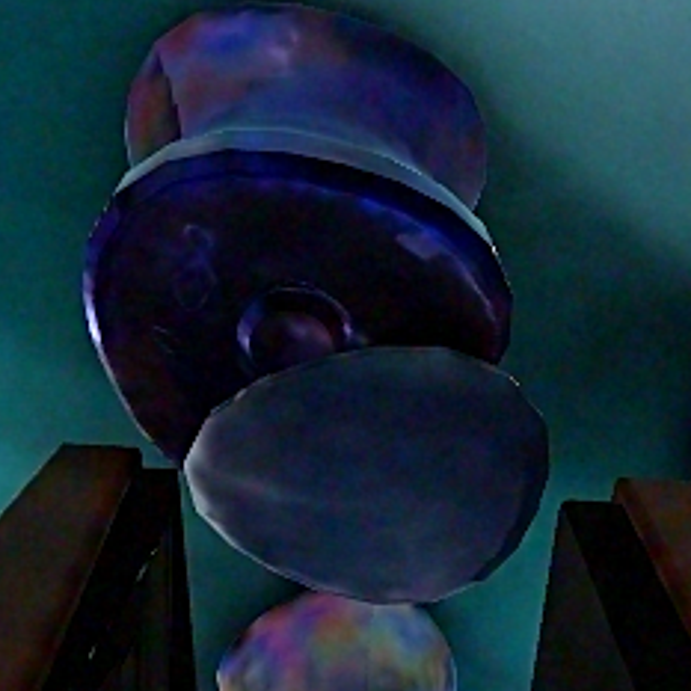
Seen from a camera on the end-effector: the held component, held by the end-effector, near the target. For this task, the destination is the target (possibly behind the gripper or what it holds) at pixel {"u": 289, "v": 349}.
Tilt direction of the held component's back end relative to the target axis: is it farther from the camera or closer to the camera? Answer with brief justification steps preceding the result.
If it were straight, the held component would be seen about 41° from end-on
It's seen about 45° from end-on
Its back end leans 45 - 41 = 4° farther from the camera, so its leading end points closer to the camera
Answer: farther

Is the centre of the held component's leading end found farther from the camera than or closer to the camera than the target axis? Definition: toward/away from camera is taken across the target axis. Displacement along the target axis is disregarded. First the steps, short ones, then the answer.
Leading end at [374, 477], target at [289, 349]
Gap along the axis ≈ 3.4 mm
Pushed straight on, it lands at [373, 438]
Its miss has a component of 88.4 px farther from the camera
Scale that way ≈ 14.16 px/mm
Offset = 88.4 / 14.16 = 6.2 mm
Answer: farther
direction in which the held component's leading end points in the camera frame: [0.03, -0.74, 0.67]
